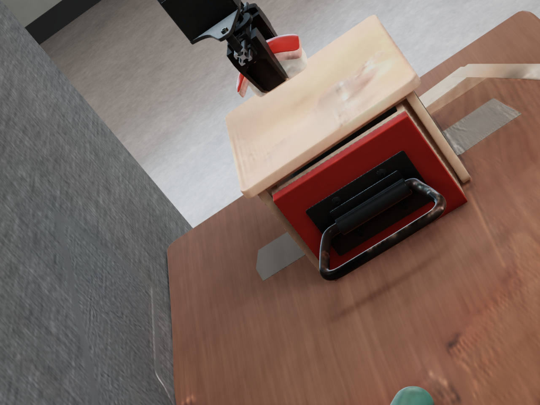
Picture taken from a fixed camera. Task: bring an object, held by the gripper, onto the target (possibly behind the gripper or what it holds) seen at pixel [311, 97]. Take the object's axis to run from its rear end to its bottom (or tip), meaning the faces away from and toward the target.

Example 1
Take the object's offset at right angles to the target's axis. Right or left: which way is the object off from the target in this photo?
It's off to the left.
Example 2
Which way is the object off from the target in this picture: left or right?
left
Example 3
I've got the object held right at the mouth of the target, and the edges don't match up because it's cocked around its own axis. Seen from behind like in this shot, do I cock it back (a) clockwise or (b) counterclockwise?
b
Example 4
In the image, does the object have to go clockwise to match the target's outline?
No.
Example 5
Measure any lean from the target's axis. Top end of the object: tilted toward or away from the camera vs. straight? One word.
away
